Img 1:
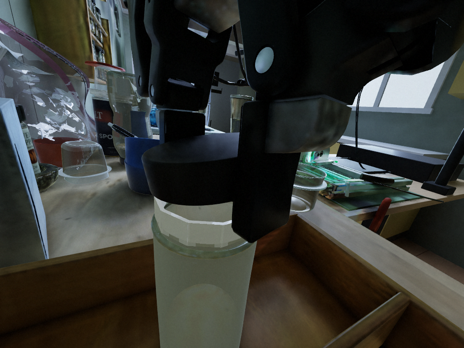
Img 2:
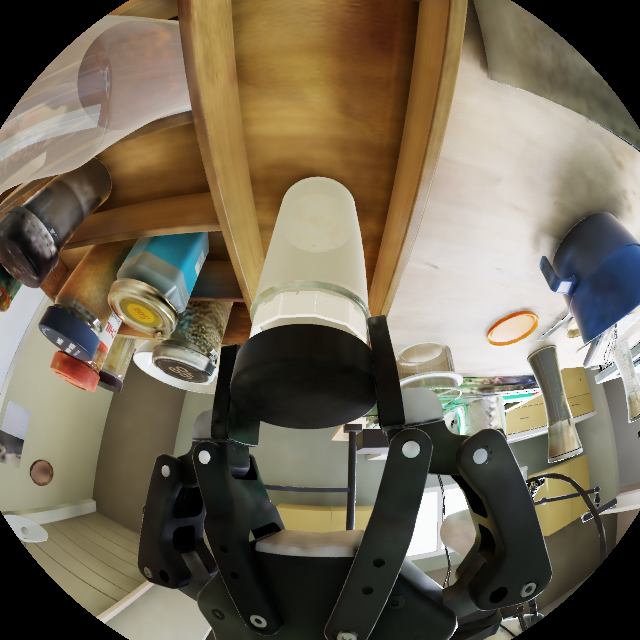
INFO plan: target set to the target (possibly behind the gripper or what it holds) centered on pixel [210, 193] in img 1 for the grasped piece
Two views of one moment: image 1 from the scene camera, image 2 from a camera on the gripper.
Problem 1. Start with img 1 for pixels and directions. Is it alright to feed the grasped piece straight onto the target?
Not yet. Tilt the grasped piece's tail end 11.8° to the right and 2.1° further from the camera, pivoting on its leading end. Shift the grasped piece 0.9 mm to the left. Then slide it straight on.
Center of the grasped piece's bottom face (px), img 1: [214, 174]
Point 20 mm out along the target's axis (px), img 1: [214, 148]
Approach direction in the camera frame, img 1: [-0.12, 0.94, 0.33]
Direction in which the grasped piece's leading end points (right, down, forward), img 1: [0.08, 0.92, 0.38]
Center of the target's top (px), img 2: [307, 348]
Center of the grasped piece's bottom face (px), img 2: [305, 371]
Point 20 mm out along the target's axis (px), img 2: [303, 399]
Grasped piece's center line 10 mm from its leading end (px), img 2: [304, 395]
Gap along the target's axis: 8.9 mm
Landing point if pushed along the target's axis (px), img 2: [307, 349]
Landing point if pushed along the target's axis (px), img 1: [212, 193]
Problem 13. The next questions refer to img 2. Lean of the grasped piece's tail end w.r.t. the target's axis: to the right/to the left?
Right
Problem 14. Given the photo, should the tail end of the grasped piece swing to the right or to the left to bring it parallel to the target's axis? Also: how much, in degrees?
Left, 1.5°
